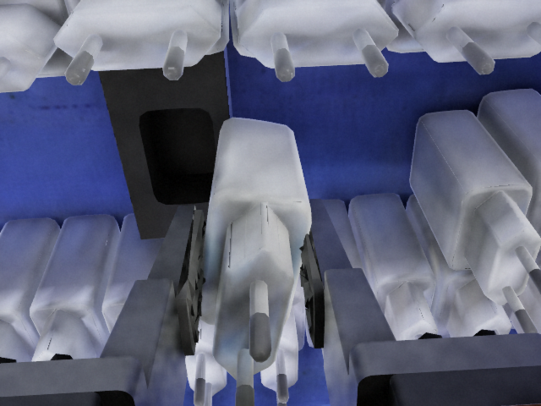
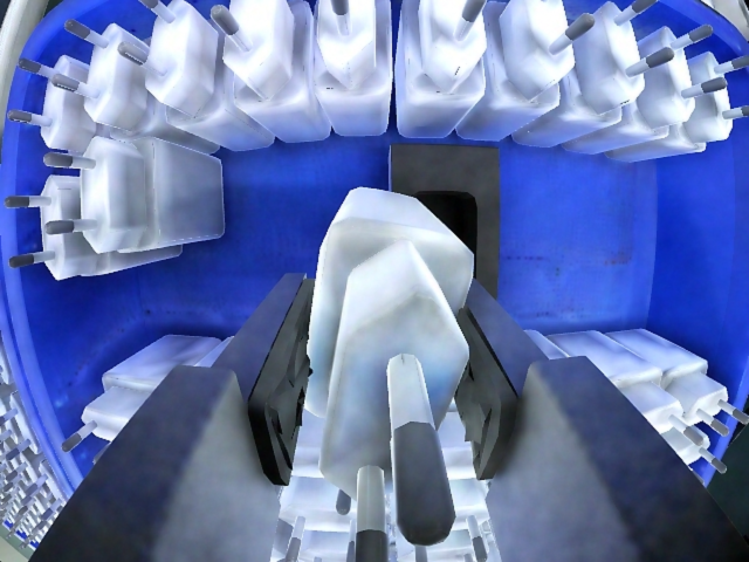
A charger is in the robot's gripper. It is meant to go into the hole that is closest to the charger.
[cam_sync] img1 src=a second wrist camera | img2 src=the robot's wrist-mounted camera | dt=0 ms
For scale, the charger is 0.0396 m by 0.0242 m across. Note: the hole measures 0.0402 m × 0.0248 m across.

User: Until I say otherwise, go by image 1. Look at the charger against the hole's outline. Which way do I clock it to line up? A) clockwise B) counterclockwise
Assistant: B

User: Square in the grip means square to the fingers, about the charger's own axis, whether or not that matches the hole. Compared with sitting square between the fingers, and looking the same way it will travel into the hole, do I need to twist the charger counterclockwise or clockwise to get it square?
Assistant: counterclockwise

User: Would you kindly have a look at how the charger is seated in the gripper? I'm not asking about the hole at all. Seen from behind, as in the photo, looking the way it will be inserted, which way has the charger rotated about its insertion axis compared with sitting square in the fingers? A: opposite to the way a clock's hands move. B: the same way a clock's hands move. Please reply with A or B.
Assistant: B

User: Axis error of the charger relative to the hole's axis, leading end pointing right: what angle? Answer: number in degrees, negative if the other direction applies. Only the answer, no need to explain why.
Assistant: 3

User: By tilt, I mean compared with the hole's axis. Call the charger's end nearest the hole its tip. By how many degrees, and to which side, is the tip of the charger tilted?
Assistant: 3° to the right

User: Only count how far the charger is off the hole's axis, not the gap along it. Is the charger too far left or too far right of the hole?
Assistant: right

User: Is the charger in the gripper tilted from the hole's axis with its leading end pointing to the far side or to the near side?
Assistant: Far side

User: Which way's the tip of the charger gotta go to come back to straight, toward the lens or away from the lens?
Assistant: Toward

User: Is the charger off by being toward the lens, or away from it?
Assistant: Toward the lens, 3.5 mm.

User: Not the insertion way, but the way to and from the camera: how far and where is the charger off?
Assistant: 3.5 mm too close to the camera

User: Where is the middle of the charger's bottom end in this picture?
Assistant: [250, 175]

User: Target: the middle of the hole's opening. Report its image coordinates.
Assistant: [181, 159]

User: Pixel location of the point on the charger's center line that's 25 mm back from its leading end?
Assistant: [250, 210]

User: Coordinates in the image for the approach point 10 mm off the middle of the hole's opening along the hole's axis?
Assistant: [179, 175]

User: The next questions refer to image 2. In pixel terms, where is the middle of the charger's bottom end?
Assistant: [375, 252]

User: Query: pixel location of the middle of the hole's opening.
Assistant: [443, 247]

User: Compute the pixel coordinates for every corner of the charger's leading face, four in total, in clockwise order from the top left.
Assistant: [348, 183], [427, 199], [399, 314], [328, 302]

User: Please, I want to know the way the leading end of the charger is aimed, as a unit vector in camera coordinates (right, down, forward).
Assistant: [-0.01, -0.36, 0.93]

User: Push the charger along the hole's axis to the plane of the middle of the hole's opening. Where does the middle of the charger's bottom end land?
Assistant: [375, 249]

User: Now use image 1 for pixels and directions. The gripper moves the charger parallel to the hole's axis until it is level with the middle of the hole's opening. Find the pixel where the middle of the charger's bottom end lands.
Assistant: [249, 154]
